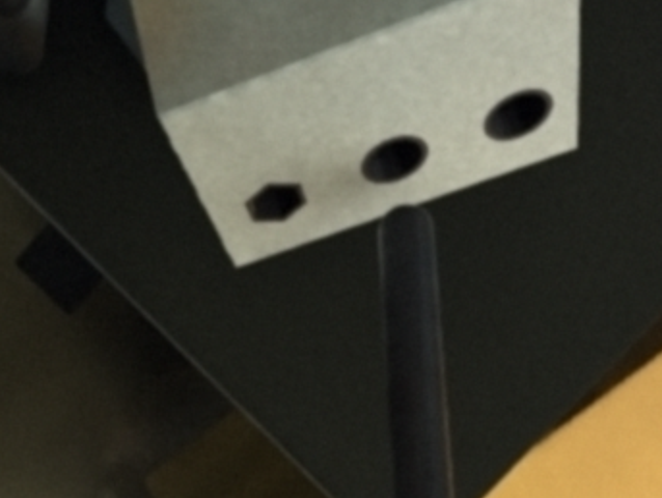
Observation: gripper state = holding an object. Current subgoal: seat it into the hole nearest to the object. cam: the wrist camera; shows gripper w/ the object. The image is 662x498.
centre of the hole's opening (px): (394, 160)
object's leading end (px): (404, 217)
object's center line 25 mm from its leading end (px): (411, 325)
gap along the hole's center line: 11 mm
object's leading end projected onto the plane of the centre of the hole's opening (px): (391, 168)

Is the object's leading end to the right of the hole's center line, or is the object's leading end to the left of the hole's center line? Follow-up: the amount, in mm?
1 mm left

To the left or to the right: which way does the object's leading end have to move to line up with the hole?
right

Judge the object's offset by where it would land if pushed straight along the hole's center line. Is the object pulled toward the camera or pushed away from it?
pushed

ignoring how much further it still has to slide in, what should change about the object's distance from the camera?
make it closer

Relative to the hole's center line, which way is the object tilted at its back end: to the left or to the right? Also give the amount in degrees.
9 degrees left

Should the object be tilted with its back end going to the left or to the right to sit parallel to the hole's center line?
right

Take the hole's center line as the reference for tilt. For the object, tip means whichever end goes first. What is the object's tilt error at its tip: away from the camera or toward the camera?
The tip is off by 13° away from the camera.

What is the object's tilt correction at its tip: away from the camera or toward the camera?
The tip needs 13° toward the camera.
